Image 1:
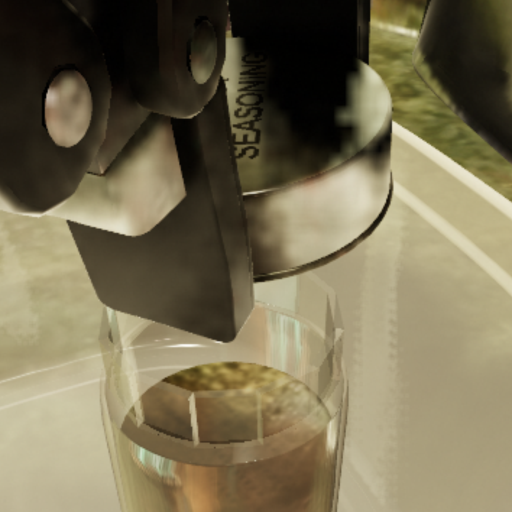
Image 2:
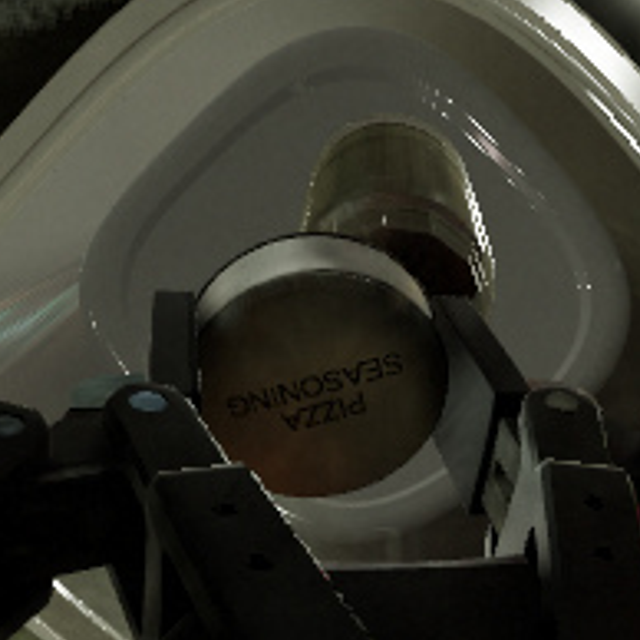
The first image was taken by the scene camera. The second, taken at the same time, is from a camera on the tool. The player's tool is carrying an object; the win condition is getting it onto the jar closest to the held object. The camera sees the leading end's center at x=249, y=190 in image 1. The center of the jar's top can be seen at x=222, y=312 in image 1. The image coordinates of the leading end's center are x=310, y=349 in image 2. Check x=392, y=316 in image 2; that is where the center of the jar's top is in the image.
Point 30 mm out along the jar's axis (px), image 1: x=214, y=124
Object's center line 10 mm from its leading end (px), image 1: x=241, y=132
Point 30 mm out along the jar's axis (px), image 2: x=393, y=395
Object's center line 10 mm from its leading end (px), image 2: x=315, y=379
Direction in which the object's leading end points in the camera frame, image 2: [0.06, -0.42, 0.91]
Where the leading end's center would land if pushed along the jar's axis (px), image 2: x=316, y=317
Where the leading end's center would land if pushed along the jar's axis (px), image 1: x=250, y=263
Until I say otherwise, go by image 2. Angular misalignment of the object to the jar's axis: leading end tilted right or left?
Left
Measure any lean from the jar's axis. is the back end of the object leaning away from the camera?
yes
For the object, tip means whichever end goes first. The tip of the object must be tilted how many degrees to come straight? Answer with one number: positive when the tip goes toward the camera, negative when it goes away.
-3.2°
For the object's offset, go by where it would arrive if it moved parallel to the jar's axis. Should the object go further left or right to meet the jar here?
right
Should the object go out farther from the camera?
No
